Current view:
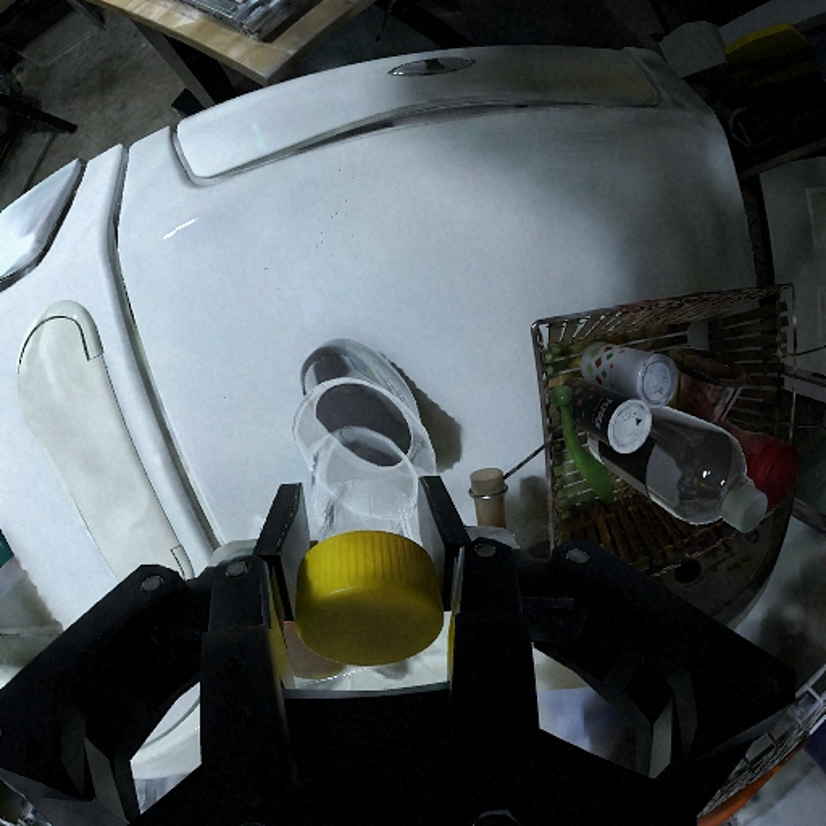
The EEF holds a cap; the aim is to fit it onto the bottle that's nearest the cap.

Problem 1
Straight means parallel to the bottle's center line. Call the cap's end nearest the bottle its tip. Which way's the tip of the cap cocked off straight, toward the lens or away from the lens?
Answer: Toward

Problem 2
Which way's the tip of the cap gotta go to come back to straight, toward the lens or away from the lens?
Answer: Away

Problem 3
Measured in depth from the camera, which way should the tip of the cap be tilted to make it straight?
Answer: Away from the camera

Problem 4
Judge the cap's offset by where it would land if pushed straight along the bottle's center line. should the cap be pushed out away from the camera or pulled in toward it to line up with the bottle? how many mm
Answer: pushed out away from the camera, 4 mm
